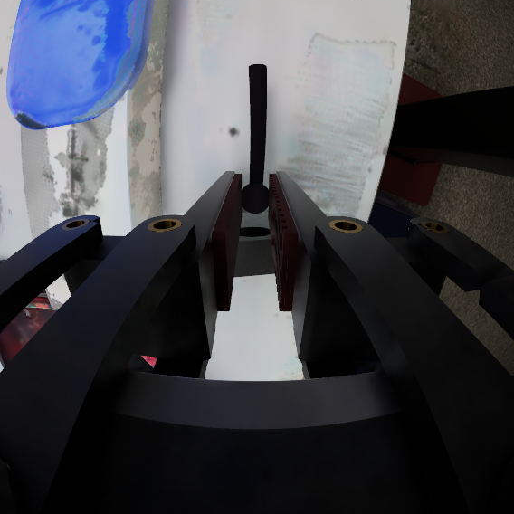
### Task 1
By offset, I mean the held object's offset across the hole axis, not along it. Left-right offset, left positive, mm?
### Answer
-1.5 mm
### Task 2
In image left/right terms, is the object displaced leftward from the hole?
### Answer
No
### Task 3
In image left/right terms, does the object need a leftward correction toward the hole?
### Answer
Yes
